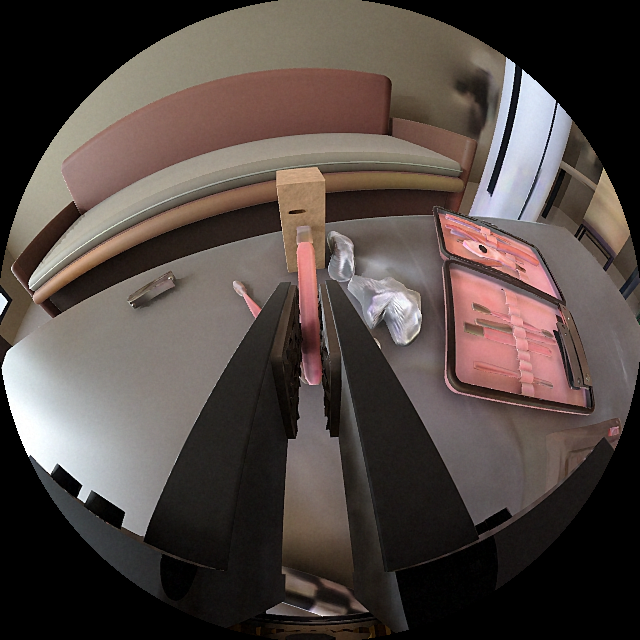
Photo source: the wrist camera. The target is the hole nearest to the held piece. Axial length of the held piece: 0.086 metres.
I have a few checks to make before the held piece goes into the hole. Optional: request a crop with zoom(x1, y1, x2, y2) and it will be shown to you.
zoom(250, 170, 350, 270)
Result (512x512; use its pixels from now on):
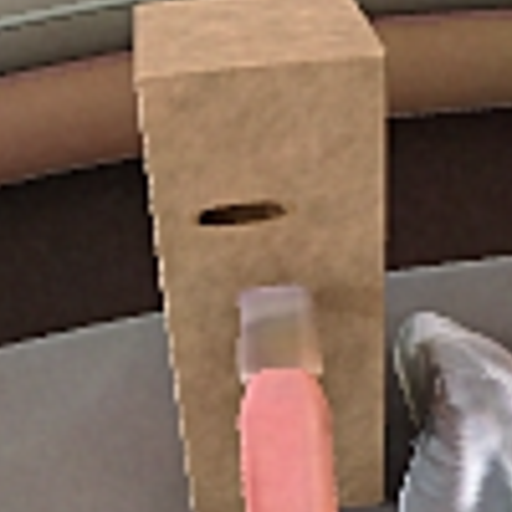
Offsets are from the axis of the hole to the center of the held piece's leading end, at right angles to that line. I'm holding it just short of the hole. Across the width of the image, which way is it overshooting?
To the right.
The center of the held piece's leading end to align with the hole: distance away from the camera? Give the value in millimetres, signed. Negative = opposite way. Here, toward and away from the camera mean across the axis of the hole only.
-9.3
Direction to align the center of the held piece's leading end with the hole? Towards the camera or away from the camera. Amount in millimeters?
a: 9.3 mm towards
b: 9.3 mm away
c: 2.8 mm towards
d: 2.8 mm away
a
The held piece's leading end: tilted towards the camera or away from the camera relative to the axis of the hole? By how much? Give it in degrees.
towards, 8.3°
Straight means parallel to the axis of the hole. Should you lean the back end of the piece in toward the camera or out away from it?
toward
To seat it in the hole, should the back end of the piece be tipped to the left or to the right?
right
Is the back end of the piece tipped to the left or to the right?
left
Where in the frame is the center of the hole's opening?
(242, 213)
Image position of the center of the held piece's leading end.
(276, 290)
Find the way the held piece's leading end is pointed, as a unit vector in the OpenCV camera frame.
[-0.08, -0.89, 0.45]
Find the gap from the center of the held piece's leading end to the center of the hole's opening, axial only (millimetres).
2.6 mm
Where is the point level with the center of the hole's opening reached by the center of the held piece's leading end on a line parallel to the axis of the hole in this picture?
(274, 280)
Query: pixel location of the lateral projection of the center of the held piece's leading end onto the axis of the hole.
(244, 223)
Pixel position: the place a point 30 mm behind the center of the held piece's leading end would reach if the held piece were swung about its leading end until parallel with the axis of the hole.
(313, 450)
